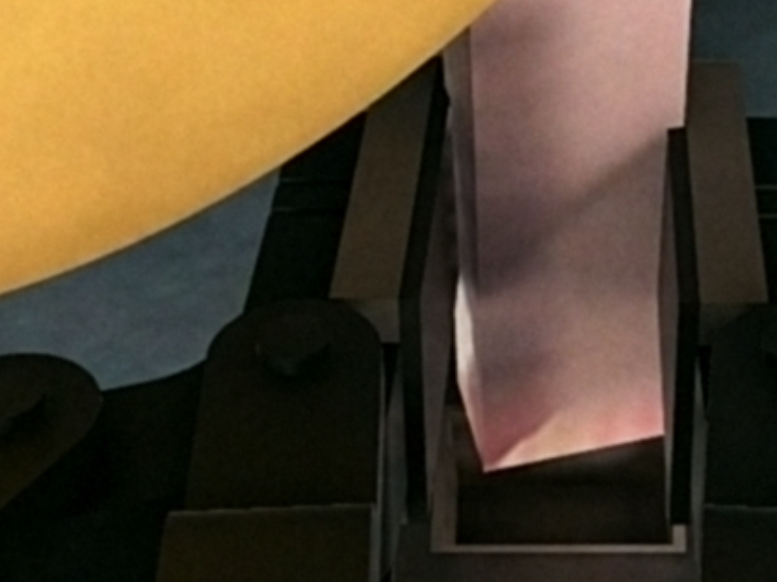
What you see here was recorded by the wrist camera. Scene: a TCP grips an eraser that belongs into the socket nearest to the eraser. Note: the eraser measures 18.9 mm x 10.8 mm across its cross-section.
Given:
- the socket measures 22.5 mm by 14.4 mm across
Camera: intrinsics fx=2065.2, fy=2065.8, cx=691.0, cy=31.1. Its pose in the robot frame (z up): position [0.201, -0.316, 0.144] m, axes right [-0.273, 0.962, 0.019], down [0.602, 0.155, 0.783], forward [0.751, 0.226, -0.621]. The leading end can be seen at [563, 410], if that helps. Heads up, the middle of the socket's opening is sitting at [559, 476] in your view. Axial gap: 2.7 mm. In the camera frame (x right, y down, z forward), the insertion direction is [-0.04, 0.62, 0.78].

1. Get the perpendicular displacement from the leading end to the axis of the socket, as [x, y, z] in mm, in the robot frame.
[0.1, -0.3, 5.9]
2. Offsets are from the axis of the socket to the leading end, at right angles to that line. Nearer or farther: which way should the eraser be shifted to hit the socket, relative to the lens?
Nearer
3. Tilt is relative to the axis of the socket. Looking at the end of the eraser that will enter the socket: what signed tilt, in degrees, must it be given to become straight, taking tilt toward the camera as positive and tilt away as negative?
-5.1°
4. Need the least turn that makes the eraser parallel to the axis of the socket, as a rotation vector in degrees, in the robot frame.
[-1, 5, 1]
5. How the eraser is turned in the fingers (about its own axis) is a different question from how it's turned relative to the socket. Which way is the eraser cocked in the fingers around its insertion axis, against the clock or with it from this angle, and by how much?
Against the clock, 16.2°
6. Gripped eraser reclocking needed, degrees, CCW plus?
-16.2°
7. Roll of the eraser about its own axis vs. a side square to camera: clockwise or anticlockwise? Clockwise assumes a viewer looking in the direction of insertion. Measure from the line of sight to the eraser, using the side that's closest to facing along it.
anticlockwise
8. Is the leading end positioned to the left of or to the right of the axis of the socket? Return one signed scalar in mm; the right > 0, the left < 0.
0.6
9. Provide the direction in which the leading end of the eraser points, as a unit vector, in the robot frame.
[0.97, 0.22, 0.09]
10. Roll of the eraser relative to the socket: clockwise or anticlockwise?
anticlockwise
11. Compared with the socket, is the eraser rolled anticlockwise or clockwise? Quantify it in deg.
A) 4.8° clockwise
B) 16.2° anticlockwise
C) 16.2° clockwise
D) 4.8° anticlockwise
B
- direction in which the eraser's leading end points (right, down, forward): [-0.05, 0.69, 0.72]
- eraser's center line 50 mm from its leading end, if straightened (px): [554, 114]
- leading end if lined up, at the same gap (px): [558, 464]
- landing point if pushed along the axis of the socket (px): [563, 423]
